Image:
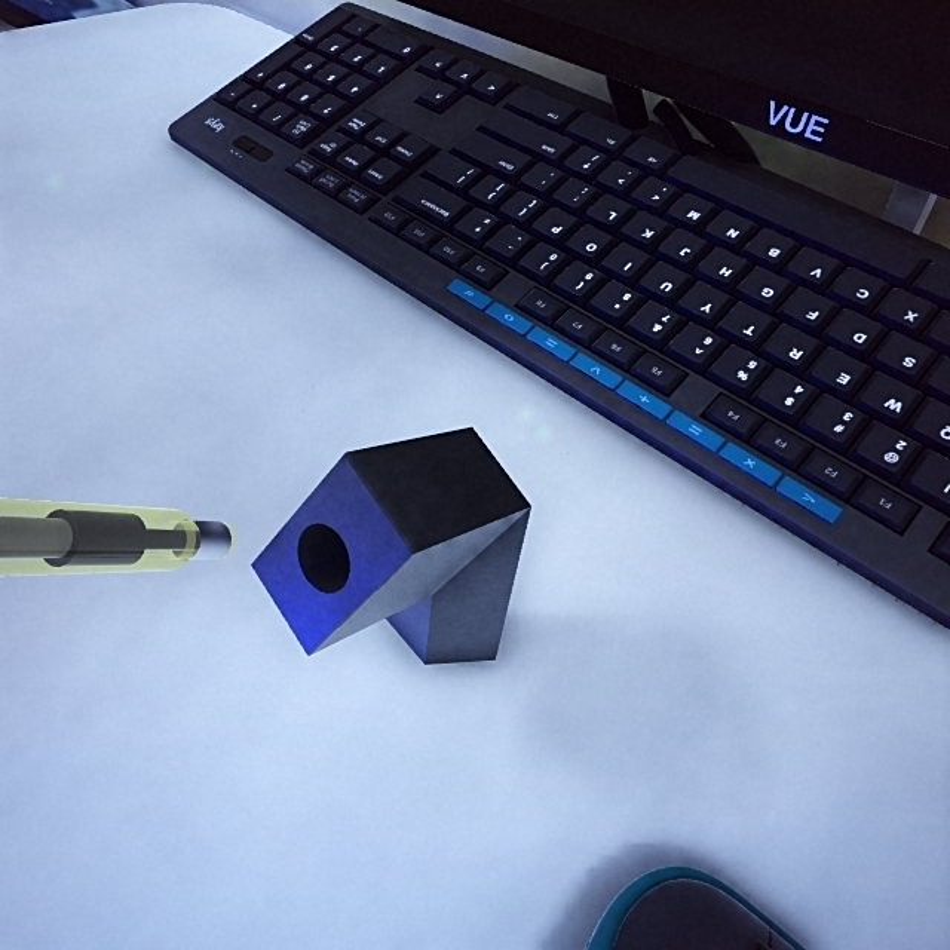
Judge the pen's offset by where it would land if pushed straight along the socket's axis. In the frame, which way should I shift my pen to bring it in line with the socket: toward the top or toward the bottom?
bottom
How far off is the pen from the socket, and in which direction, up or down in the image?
8.5 mm up
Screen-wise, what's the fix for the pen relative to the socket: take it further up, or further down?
Take it further down on the screen.
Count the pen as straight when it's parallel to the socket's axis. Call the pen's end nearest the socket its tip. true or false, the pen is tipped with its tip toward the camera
false
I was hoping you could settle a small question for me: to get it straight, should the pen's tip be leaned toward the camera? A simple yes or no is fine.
Yes
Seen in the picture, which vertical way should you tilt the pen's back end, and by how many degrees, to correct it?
Down, 11°
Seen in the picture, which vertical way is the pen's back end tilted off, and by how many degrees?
Up, 11°
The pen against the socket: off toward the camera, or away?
away
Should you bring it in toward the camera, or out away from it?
In toward the camera
